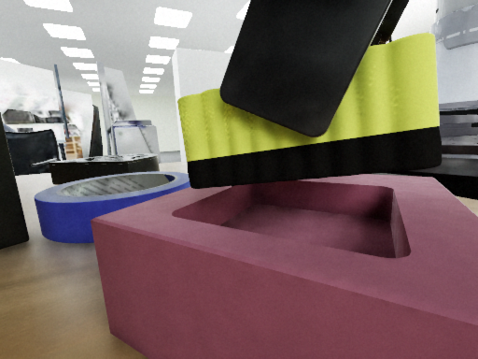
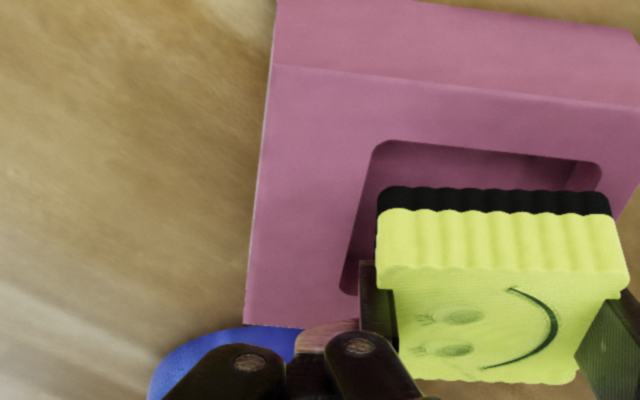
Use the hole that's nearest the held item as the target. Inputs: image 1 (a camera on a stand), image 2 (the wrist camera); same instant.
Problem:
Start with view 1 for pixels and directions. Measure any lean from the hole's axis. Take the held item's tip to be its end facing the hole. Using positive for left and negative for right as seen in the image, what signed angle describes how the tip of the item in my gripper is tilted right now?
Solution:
-7°
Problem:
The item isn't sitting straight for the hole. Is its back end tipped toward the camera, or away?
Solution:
Away
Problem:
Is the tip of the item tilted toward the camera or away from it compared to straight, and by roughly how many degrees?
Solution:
Toward the camera, 4°
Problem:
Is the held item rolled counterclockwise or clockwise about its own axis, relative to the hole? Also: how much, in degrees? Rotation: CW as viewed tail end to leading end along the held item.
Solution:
Counterclockwise, 9 degrees
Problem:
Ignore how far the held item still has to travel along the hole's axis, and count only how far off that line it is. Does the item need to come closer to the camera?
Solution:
No.
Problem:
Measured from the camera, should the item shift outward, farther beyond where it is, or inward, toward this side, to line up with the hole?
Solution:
Outward
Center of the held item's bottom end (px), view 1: (303, 168)
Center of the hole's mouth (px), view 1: (293, 199)
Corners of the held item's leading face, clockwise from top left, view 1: (183, 190), (250, 169), (384, 154), (453, 167)
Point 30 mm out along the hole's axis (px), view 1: (293, 100)
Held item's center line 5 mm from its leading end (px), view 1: (301, 152)
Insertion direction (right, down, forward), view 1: [0.04, 0.98, 0.20]
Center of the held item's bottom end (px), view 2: (476, 255)
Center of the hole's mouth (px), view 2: (460, 234)
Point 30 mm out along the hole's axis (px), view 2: (480, 329)
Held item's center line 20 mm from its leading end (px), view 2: (485, 327)
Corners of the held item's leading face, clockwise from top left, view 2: (377, 183), (613, 189), (557, 312), (369, 306)
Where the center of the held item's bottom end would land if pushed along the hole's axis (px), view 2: (470, 225)
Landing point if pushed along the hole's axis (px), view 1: (303, 201)
